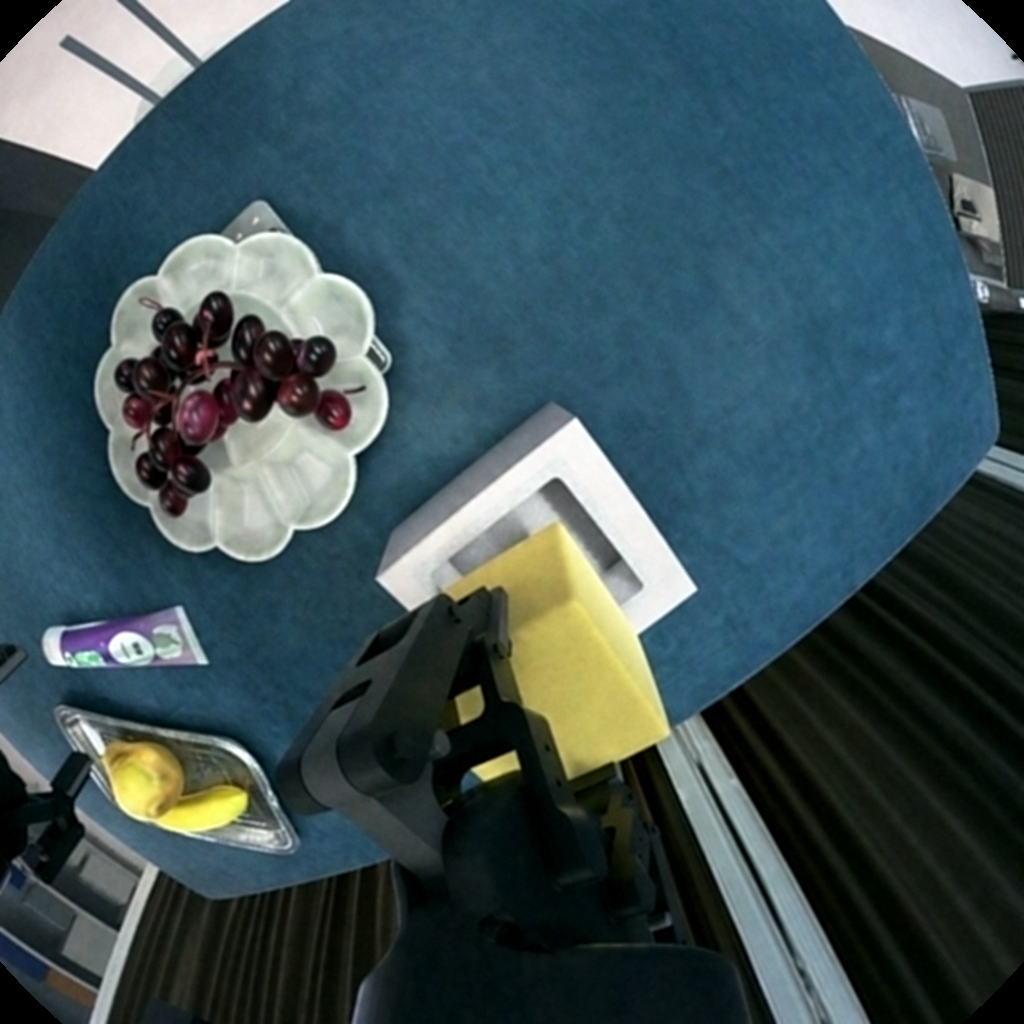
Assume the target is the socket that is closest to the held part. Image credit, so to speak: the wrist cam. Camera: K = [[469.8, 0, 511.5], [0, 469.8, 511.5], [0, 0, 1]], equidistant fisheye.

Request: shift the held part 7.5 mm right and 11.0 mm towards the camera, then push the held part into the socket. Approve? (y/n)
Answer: No. Tilt the held part's back end 7° right and 4° away from the camera, pivoting on its leading end. Turn it 4° counterclockwise, as seen from its back end. Then make that move, and guide it straight in.
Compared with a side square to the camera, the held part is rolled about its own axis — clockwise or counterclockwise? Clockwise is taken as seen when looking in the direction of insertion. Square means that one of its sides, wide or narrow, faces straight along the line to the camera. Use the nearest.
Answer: Counterclockwise
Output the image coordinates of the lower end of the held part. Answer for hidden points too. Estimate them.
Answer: (534, 617)
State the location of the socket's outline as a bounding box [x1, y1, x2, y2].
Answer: [426, 472, 645, 671]
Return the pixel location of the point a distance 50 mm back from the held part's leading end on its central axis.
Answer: (535, 686)
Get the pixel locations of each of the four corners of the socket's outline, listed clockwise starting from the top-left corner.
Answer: (426, 575), (557, 472), (645, 587), (527, 671)
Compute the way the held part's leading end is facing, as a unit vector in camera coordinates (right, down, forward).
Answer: [0.03, -0.31, 0.95]
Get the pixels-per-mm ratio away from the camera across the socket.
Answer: 1.8
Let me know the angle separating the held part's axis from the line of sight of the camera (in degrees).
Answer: 31°
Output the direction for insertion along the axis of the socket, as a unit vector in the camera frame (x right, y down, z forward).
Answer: [-0.09, -0.34, 0.93]
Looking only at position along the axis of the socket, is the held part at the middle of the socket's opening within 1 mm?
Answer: No
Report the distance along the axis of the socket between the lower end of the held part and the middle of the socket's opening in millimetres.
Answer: 10.4 mm
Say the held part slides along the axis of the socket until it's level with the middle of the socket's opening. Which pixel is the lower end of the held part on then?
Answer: (531, 606)
